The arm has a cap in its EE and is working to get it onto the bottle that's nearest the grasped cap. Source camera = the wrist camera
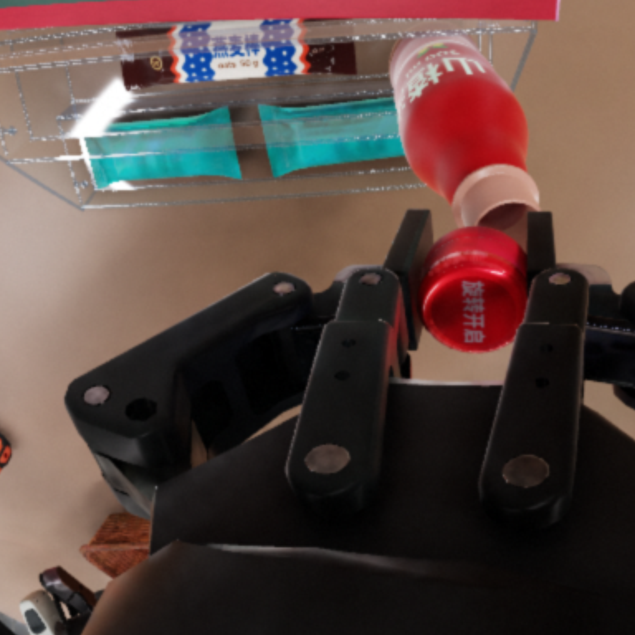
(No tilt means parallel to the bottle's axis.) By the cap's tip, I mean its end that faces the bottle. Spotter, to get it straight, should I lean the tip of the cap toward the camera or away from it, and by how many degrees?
Toward the camera, 10.7°

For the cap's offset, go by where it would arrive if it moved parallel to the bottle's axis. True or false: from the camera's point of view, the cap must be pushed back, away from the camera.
True

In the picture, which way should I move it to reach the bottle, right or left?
right

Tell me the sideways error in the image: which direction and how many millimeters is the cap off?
Left, 12.3 mm

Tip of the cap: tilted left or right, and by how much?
Right by 10.8°

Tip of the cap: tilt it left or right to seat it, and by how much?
Left by 10.8°
